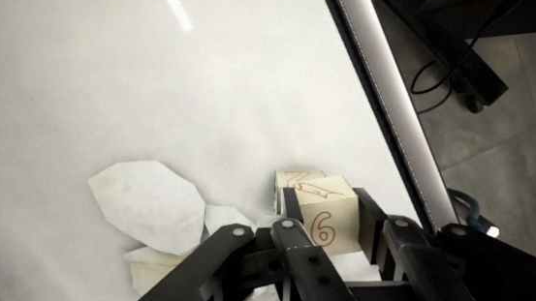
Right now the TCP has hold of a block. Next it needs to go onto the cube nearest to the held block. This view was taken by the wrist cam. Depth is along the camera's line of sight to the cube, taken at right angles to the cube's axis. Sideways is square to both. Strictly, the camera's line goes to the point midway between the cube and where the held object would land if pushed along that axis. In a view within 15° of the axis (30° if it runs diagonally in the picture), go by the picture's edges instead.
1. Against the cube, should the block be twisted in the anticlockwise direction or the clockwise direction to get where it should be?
clockwise
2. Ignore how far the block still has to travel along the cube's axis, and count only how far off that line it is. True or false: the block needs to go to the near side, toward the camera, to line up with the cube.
False
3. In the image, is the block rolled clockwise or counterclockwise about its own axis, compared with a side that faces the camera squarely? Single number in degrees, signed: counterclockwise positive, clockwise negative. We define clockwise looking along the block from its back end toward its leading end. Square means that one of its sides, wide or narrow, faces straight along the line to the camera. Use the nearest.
-15
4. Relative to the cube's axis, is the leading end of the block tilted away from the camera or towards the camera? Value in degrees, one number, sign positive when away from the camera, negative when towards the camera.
0
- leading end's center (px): (317, 203)
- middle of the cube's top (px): (303, 210)
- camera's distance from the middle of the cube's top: 18.8 cm
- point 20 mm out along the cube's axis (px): (308, 227)
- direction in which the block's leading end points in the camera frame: [-0.01, -0.28, 0.96]
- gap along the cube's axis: 1.7 mm
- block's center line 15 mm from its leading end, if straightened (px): (322, 215)
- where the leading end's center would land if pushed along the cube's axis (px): (316, 202)
